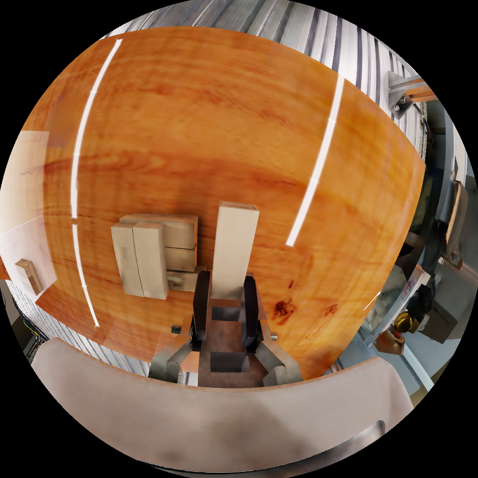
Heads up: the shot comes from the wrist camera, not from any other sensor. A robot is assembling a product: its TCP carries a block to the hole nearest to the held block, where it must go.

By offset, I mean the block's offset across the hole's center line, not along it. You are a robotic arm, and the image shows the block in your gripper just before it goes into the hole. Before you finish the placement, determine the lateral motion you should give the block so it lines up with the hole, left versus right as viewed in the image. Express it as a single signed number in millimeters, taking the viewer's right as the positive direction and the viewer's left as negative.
+4 mm

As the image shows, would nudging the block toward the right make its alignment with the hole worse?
No

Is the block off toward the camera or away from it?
away

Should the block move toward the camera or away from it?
toward

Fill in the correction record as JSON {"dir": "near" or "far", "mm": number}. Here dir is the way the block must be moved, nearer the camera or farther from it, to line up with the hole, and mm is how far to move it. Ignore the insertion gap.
{"dir": "near", "mm": 11}

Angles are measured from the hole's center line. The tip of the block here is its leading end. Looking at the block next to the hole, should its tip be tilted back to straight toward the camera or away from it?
Its tip should be tilted back toward the camera.
